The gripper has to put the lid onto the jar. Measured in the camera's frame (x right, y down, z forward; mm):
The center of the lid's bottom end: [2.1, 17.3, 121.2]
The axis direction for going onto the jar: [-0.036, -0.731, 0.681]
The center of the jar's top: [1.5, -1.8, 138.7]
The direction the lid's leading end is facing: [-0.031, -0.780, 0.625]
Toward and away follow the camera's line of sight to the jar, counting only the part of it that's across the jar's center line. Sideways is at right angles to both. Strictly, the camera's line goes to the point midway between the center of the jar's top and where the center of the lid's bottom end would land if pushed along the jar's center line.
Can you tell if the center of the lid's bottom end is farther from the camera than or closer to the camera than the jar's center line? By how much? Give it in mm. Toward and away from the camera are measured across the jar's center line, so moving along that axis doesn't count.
0 mm

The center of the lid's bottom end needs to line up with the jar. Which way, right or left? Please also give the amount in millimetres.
0 mm

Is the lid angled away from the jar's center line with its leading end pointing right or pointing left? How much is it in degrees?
0 deg

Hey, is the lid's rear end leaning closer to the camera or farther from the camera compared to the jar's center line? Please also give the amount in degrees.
Farther, 4 deg
